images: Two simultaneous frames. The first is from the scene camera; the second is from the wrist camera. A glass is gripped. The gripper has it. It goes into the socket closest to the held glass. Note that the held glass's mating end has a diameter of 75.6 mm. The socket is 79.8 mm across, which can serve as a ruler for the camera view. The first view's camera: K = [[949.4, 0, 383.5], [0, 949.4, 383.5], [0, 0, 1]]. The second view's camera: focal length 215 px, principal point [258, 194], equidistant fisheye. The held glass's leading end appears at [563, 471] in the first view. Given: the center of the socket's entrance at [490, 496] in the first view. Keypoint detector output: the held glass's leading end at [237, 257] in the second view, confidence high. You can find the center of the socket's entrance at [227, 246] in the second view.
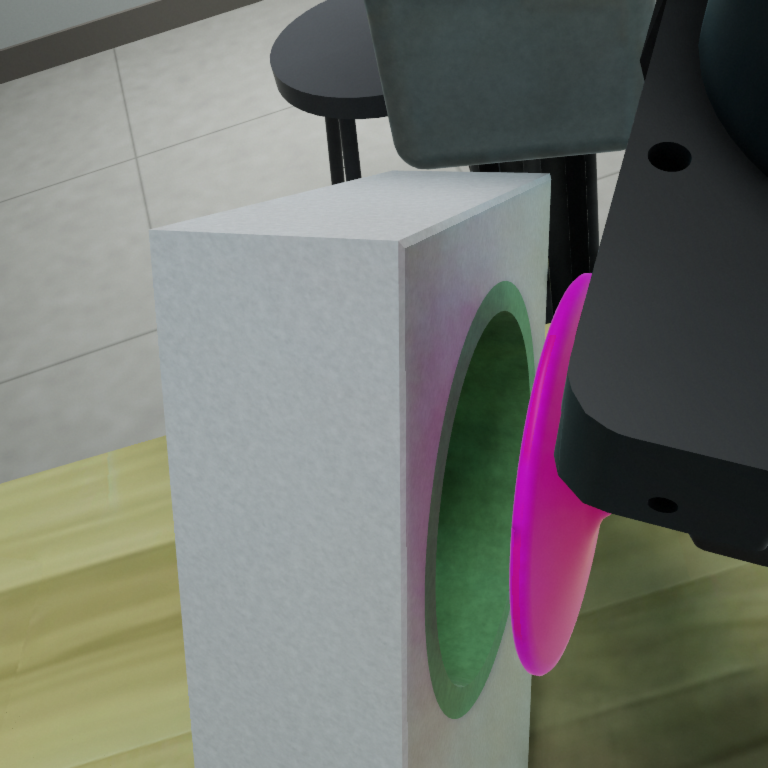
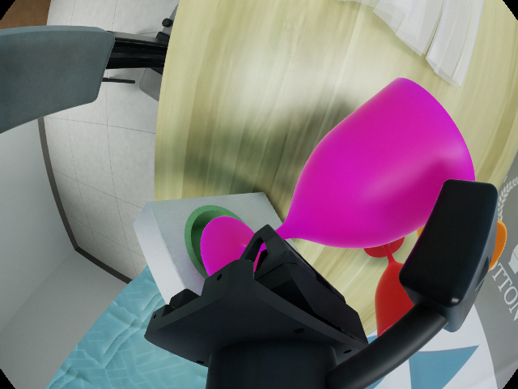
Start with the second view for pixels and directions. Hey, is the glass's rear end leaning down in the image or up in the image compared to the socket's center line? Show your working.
Leading end at [237, 257]
50 mm back along its center line: [284, 232]
If it were straight, that would be at [282, 229]
The difference has a component of 3.7 px down in the image
At about 1.39 px/mm, that's 3.7 / 1.39 = 2.7 mm
Its rear end leans asin(2.7 / 50) = 3° that way, so its leading end points up in the image
Final answer: down
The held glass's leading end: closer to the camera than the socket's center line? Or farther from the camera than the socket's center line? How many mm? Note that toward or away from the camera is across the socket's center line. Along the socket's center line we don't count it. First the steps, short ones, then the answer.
The second view: leading end at [237, 257], socket at [227, 246]
The first view: leading end at [563, 471], socket at [490, 496]
Let g be the gap along the axis, d the offset away from the second view's camera, and s the offset downward in the second view
s ≈ 13.0 mm
In the second view it looks 1.9 mm out along the axis: 0.73 g + 0.68 d - 0.03 s = 1.9
In the first view it looks -6.5 mm across the axis (down is positive): 0.85 d + 0.53 s = -6.5
Solving: g = 17.8 mm, d = -15.8 mm
Final answer: 15.8 mm closer
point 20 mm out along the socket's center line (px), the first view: [584, 508]
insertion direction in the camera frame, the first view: [-0.94, -0.09, 0.33]
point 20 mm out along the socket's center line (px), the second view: [241, 237]
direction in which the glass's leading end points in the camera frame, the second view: [-0.71, 0.51, 0.48]
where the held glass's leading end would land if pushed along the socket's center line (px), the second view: [225, 264]
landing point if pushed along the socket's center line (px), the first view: [473, 460]
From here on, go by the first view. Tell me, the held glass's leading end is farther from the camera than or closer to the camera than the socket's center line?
closer
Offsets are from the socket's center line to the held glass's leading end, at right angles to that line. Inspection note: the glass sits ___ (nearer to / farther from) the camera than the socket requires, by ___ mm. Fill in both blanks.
Nearer to, 19.3 mm
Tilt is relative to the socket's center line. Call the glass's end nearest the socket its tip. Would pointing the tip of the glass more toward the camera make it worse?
No
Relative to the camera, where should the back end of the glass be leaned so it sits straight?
Away from the camera
